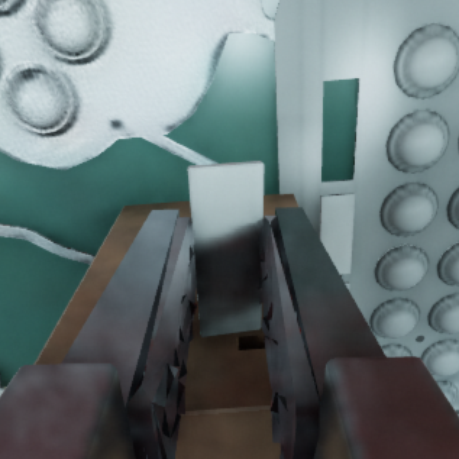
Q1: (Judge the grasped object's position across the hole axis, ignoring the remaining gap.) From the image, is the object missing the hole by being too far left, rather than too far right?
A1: Yes
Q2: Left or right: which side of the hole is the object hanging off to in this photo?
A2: left
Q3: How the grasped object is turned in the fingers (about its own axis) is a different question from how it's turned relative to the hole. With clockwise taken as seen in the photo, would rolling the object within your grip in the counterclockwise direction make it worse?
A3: Yes
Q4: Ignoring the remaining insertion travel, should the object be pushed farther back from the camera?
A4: No.
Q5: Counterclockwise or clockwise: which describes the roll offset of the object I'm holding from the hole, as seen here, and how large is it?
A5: Counterclockwise, 9°.
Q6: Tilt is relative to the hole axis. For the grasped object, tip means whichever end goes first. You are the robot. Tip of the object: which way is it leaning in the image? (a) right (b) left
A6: b
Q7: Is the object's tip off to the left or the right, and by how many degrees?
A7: The left, 3°
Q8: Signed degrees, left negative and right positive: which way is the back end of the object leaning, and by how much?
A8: +3°
